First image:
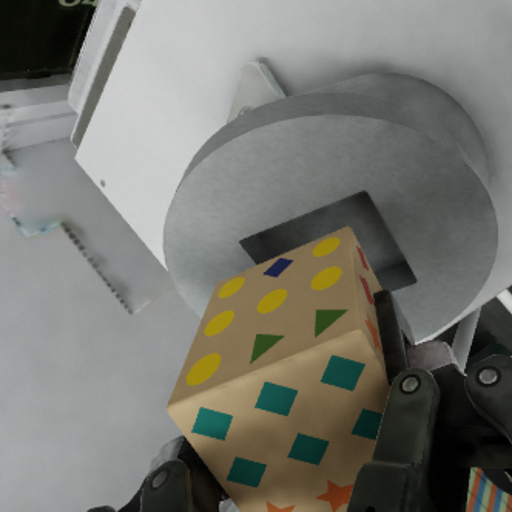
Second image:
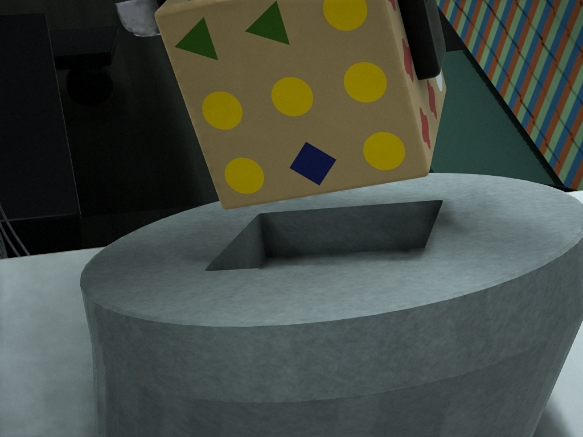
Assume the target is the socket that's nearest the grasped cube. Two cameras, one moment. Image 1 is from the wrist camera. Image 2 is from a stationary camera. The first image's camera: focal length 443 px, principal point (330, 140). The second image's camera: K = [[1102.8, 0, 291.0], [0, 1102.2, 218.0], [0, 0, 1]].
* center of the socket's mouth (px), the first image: (331, 262)
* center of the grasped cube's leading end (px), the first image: (314, 311)
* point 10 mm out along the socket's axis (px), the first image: (332, 280)
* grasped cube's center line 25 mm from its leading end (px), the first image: (312, 358)
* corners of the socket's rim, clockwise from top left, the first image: (237, 241), (366, 189), (418, 282), (303, 322)
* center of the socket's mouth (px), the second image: (330, 233)
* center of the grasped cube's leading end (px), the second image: (340, 148)
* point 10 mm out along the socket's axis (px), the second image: (326, 200)
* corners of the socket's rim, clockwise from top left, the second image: (259, 213), (443, 199), (420, 258), (202, 271)
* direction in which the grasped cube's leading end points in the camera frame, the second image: [0.28, 0.86, 0.43]
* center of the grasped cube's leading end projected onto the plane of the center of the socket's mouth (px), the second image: (351, 235)
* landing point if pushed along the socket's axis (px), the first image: (314, 262)
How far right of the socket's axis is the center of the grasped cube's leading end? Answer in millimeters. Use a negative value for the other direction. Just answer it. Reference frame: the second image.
5.9
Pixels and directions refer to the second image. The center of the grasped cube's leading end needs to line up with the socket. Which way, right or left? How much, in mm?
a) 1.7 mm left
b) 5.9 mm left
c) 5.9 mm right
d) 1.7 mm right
b
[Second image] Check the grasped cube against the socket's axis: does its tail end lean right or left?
left
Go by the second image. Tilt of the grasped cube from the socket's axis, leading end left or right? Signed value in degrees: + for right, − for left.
9
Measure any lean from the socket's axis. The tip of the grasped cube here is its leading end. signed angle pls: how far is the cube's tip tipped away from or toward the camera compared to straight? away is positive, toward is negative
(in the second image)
+12°
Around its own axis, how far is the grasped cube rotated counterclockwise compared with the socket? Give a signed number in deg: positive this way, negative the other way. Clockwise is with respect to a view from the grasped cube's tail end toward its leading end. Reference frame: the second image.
-1
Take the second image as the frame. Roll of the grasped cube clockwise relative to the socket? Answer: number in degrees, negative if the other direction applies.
1
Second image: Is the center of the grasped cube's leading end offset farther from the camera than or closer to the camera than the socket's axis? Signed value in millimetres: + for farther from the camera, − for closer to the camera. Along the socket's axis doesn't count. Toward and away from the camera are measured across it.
-4.9
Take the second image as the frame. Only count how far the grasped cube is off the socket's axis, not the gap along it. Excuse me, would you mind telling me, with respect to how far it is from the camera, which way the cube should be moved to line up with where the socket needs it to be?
Farther from the camera
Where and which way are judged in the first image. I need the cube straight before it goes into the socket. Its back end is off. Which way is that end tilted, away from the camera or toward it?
Toward the camera.
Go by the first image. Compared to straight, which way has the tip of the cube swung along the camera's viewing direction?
Away from the camera
